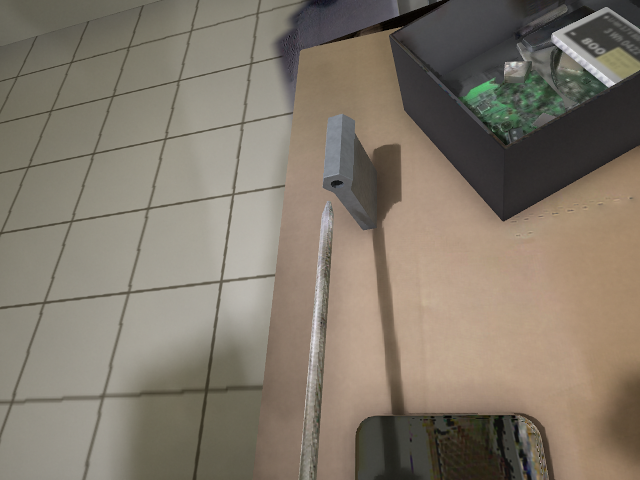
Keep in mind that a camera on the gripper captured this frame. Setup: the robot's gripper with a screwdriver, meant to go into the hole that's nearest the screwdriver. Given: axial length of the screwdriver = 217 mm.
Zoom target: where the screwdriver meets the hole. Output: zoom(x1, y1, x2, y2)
zoom(280, 170, 380, 270)
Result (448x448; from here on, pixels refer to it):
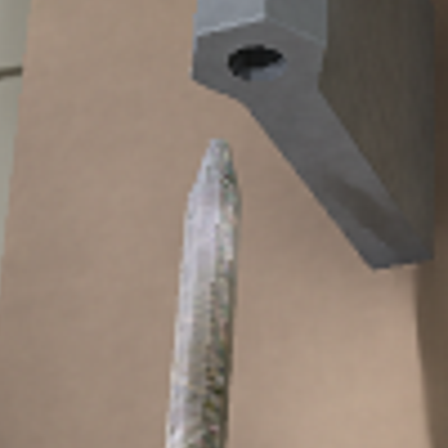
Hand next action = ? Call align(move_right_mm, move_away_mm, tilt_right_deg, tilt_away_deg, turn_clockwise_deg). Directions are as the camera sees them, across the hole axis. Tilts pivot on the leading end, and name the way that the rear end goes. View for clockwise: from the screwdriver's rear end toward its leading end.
align(3.4, -4.1, 0, 9, 0)
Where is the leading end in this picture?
[219, 143]
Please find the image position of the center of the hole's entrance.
[257, 64]
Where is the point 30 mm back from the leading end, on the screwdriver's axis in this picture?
[202, 372]
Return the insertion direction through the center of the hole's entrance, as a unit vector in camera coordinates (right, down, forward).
[0.06, -0.86, 0.51]
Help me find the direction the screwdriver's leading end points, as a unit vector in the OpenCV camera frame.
[0.06, -0.77, 0.64]
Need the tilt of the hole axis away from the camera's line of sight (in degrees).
53.2 degrees
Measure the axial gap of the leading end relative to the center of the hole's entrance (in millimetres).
7.3 mm
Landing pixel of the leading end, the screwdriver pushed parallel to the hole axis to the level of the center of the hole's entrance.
[222, 86]
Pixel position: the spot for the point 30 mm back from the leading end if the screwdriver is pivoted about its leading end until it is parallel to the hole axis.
[201, 400]
